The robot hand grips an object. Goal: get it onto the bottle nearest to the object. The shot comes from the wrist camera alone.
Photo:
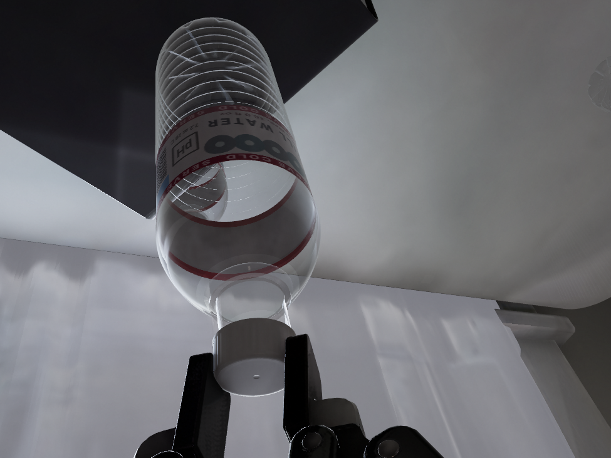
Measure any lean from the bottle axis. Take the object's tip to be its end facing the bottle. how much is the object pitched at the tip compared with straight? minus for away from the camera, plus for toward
+4°
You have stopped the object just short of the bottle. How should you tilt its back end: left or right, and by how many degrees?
Right, 5°
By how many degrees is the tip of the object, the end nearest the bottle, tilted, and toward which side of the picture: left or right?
5° to the right
